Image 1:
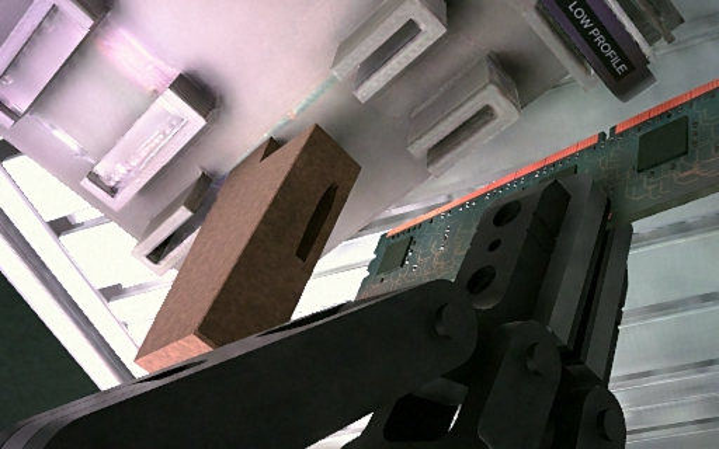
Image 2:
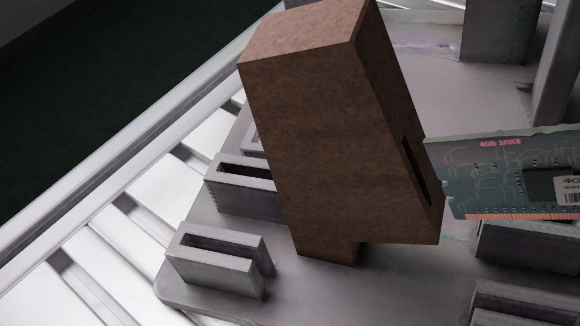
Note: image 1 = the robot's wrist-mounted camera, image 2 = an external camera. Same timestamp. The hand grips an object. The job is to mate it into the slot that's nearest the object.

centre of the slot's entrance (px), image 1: [318, 218]
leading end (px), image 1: [366, 275]
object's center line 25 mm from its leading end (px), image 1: [432, 248]
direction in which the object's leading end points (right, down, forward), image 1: [-0.65, 0.33, 0.68]
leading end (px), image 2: [440, 182]
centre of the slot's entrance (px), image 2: [418, 173]
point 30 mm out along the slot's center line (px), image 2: [530, 169]
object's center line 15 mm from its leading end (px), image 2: [506, 179]
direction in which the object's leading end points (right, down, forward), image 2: [-0.84, 0.07, 0.54]
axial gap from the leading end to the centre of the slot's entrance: 11.8 mm
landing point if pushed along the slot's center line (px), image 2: [394, 183]
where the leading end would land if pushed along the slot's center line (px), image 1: [338, 287]
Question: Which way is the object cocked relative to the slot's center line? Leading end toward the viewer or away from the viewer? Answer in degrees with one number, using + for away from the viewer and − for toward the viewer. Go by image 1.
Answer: 1
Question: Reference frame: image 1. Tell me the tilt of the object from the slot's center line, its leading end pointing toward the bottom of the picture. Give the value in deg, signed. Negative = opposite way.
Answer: -1
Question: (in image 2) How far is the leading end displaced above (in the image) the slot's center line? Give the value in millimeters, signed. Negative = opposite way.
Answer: -2.5
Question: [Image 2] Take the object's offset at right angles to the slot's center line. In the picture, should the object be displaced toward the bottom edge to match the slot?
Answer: No
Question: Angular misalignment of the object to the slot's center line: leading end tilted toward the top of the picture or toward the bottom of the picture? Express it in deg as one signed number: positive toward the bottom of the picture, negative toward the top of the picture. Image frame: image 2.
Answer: 1
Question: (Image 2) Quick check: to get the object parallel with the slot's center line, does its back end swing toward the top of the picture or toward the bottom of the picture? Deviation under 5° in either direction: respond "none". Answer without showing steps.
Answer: none
